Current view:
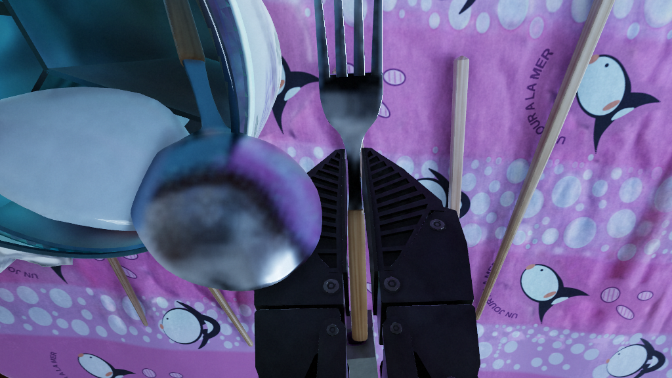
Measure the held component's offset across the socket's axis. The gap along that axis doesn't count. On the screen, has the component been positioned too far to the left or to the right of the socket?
It has been positioned too far to the right.

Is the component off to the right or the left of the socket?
It's off to the right.

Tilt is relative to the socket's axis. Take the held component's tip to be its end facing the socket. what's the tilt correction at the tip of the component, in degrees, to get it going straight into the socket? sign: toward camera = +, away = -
-5°

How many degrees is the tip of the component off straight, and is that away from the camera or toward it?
5°, toward the camera

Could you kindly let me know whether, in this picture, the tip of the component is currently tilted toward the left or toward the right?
The tip is tilted toward the left.

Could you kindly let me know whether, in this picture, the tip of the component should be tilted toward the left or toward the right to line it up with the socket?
The tip should be tilted toward the right.

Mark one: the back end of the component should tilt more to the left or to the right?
left
